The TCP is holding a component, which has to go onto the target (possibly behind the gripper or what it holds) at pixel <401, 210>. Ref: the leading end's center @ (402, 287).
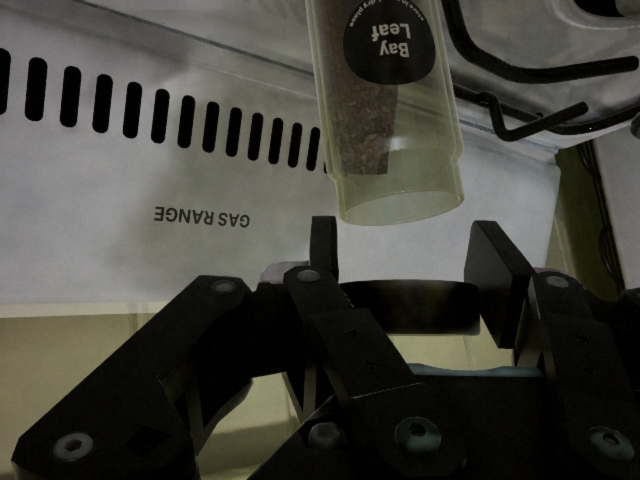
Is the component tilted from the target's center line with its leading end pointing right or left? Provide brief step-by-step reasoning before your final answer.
Leading end at (402, 287)
10 mm back along its center line: (402, 321)
If it were straight, that would be at (407, 320)
The difference has a component of 4.4 px left
At about 3.44 px/mm, that's 4.4 / 3.44 = 1.3 mm
Its rear end leans asin(1.3 / 10) = 7° that way, so its leading end points right
Answer: Right
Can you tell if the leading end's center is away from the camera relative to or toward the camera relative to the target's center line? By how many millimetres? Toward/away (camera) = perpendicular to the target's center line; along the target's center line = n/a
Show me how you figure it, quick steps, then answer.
Leading end at (402, 287), target at (401, 210)
Gap along the axis ≈ 23.1 mm
Pushed straight on, it lands at (391, 212)
Its miss has a component of 0.3 px away from the camera
Scale that way ≈ 0.78 px/mm
Offset = 0.3 / 0.78 = 0.4 mm
Answer: 0.4 mm away
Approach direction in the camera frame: [-0.11, -0.97, 0.21]
